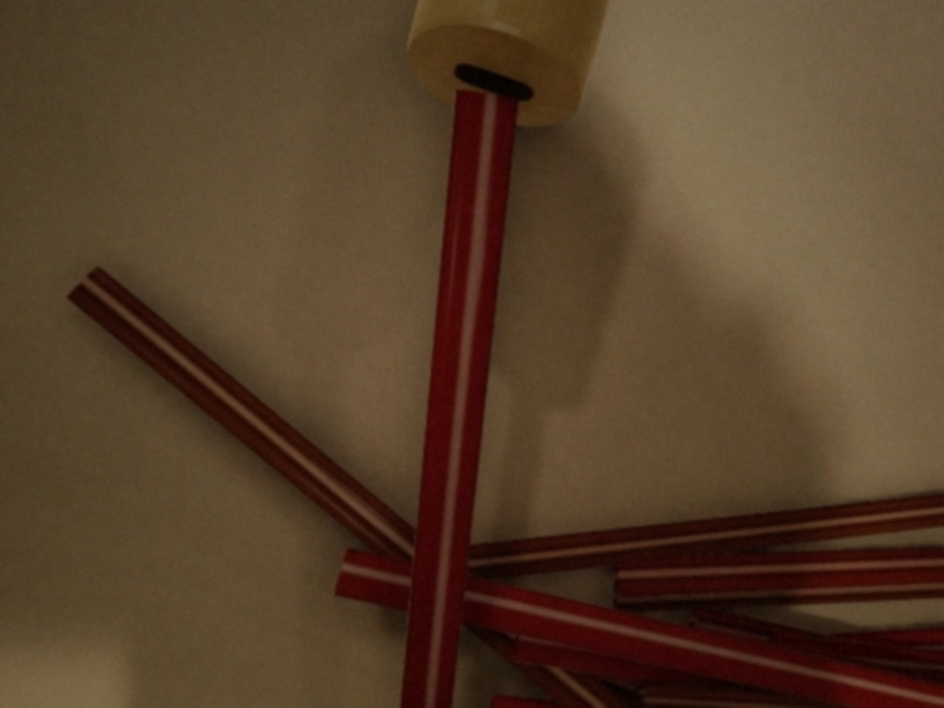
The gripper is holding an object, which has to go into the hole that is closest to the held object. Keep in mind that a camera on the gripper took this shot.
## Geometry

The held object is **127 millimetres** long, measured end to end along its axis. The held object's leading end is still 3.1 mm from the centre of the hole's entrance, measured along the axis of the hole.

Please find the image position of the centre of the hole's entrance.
(493, 83)
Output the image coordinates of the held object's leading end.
(487, 96)
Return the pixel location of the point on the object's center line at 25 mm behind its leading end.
(461, 355)
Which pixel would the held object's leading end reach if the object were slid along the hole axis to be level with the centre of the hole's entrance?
(495, 64)
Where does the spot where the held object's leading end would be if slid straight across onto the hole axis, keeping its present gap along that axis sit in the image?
(485, 113)
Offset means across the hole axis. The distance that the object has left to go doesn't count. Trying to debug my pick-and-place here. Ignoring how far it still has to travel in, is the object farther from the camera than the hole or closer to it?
Closer
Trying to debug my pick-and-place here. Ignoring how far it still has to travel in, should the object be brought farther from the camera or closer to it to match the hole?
Farther
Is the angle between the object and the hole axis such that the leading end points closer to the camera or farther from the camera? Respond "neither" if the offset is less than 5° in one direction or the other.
Closer
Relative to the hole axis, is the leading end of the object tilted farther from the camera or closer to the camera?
Closer
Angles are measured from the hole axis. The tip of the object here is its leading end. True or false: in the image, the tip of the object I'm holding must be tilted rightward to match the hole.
True
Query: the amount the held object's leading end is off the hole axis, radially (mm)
3.7
